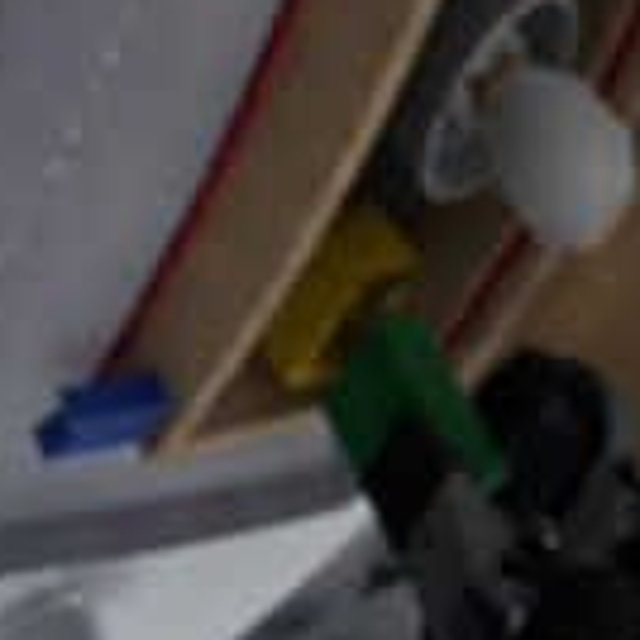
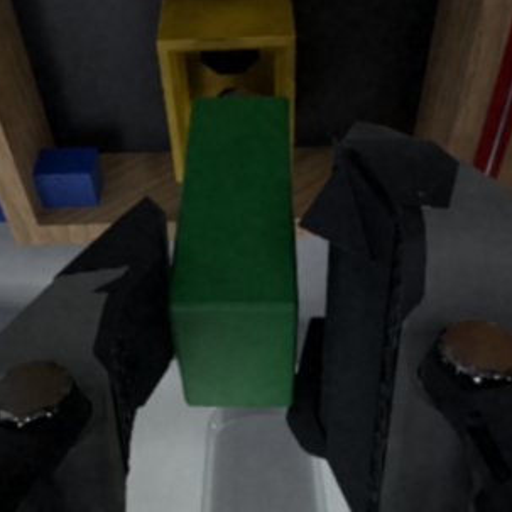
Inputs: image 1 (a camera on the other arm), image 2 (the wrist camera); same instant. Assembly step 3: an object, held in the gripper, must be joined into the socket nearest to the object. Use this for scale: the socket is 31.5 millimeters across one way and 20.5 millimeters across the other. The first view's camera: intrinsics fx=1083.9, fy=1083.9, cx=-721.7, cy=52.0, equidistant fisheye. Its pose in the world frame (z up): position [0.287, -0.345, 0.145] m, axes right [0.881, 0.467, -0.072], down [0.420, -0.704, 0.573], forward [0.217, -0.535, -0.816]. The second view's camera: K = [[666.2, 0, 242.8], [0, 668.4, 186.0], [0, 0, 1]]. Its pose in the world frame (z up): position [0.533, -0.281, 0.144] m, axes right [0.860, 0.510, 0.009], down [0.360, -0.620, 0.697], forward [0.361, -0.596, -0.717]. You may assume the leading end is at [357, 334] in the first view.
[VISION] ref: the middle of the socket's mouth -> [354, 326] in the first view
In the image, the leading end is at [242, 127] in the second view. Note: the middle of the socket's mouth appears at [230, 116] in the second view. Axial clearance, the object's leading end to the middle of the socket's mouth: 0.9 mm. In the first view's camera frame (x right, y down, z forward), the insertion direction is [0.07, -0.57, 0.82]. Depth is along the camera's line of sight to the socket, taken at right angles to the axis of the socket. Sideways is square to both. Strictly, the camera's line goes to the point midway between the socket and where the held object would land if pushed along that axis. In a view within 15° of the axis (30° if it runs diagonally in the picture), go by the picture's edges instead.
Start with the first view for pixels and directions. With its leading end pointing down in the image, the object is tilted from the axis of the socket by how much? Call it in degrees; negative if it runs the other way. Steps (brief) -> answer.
Leading end at [357, 334]
20 mm back along its center line: [393, 395]
If it were straight, that would be at [394, 395]
The difference has a component of 1.5 px down in the image
At about 4.05 px/mm, that's 1.5 / 4.05 = 0.4 mm
Its tail end leans asin(0.4 / 20) = 1° that way, so its leading end points up in the image
So: -1
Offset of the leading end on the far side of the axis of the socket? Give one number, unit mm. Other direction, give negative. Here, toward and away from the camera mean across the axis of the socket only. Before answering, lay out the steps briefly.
The first view: leading end at [357, 334], socket at [354, 326]
The second view: leading end at [242, 127], socket at [230, 116]
Let g be the gap along the axis, d the offset away from the first view's camera, and s the offset downward in the first view
s ≈ 0.5 mm
In the first view it looks 2.1 mm out along the axis: 0.93 g + 0.36 d = 2.1
In the second view it looks 2.7 mm across the axis (right is positive): 0.85 d - 0.53 s = 2.7
Solving: g = 0.9 mm, d = 3.5 mm
So: 3.5
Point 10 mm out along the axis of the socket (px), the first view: [373, 356]
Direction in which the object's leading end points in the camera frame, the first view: [0.10, -0.58, 0.81]
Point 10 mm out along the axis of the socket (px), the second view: [230, 147]
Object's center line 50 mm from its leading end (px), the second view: [236, 325]
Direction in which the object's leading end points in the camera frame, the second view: [0.02, -0.70, 0.71]
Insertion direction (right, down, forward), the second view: [-0.01, -0.70, 0.72]
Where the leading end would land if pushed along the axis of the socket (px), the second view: [242, 125]
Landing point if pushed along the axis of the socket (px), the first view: [355, 331]
